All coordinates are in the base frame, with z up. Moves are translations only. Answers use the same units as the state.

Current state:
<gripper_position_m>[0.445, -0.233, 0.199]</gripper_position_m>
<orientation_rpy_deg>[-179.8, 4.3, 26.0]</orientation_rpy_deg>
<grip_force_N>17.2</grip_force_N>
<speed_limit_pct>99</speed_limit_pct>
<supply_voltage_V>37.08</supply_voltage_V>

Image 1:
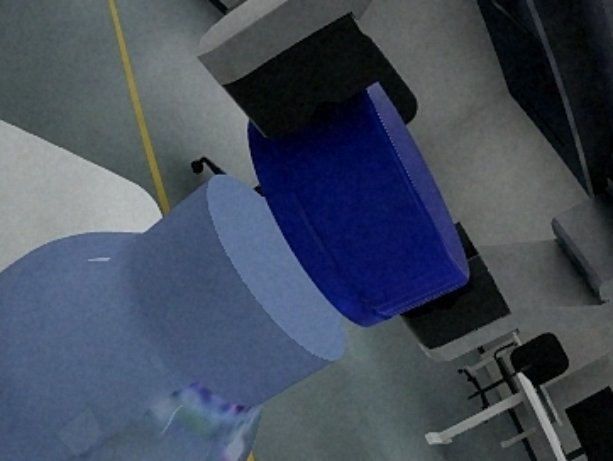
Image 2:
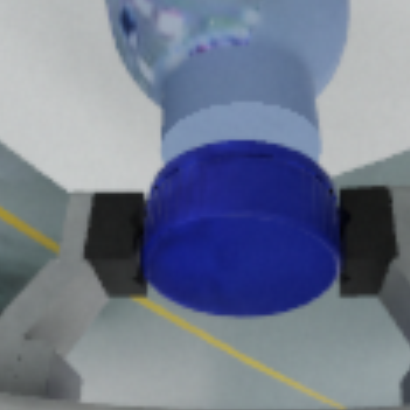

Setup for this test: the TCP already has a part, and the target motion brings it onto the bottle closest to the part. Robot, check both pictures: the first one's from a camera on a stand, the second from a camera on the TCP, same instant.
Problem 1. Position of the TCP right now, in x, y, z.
[0.445, -0.233, 0.199]
